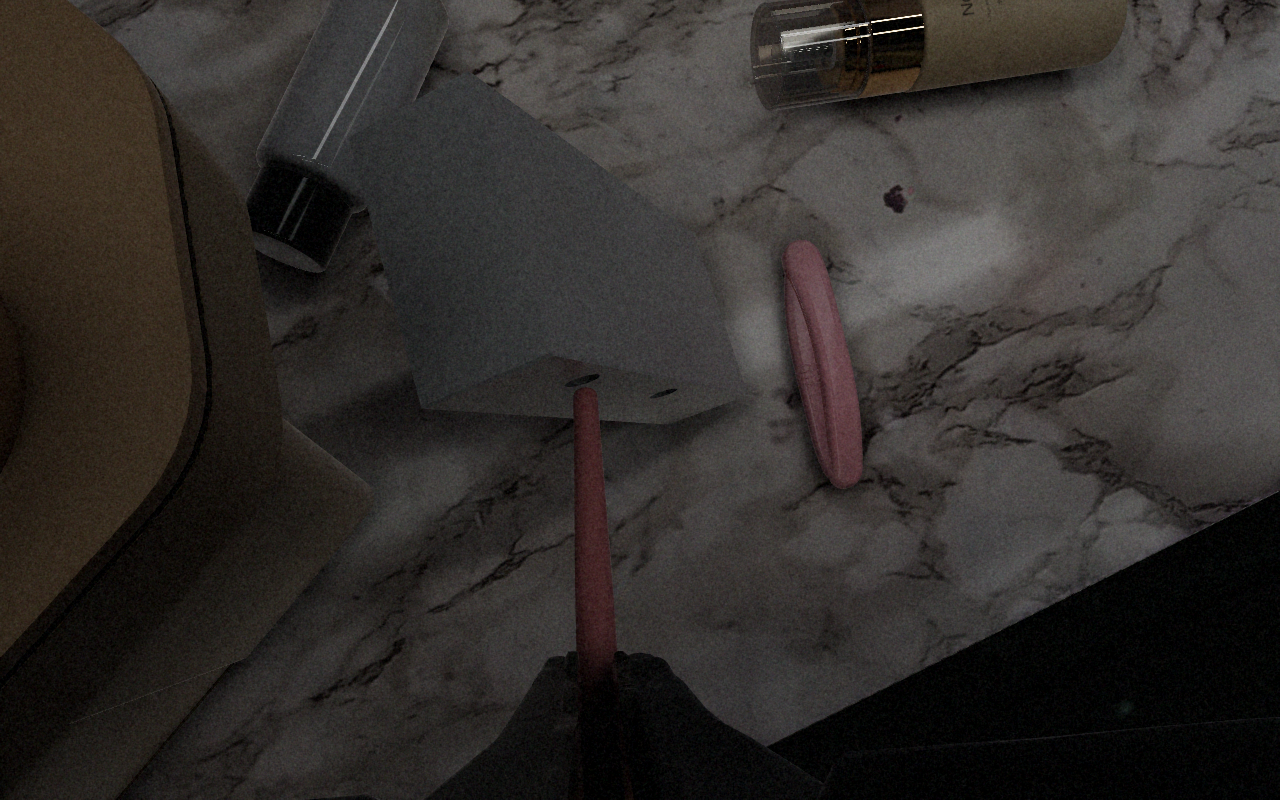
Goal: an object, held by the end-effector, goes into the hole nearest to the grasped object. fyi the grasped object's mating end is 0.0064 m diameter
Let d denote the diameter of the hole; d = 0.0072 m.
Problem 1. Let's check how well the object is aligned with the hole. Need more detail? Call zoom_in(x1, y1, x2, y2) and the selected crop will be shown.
zoom_in(530, 330, 720, 520)
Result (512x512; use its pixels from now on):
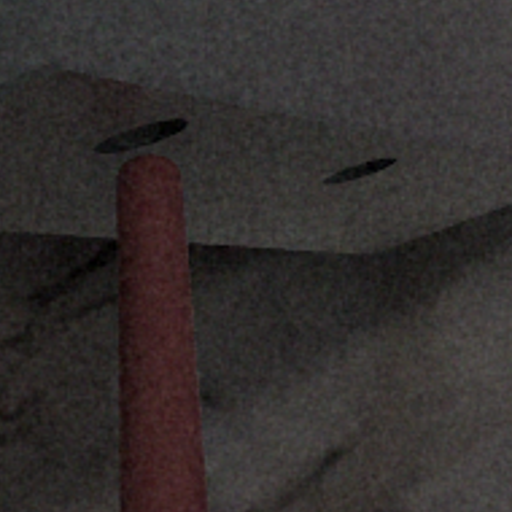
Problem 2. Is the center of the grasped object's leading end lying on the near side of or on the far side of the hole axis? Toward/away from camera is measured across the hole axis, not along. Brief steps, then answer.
Leading end at (148, 166), hole at (141, 136)
Gap along the axis ≈ 3.0 mm
Pushed straight in, it lands at (137, 127)
Its miss has a component of 9.6 px to the near side
Scale that way ≈ 2.83 px/mm
Offset = 9.6 / 2.83 = 3.4 mm
Answer: Near side
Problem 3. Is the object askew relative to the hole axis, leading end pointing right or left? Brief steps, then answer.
Leading end at (148, 166)
20 mm back along its center line: (159, 416)
If it were straight, that would be at (229, 432)
The difference has a component of 60.6 px left
At about 14.52 px/mm, that's 60.6 / 14.52 = 4.2 mm
Its back end leans asin(4.2 / 20) = 12° that way, so its leading end points right
Answer: Right
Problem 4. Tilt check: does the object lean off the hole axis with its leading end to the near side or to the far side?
Far side
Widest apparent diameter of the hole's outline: 98 px
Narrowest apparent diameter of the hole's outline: 20 px
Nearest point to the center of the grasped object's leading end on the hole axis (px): (152, 174)
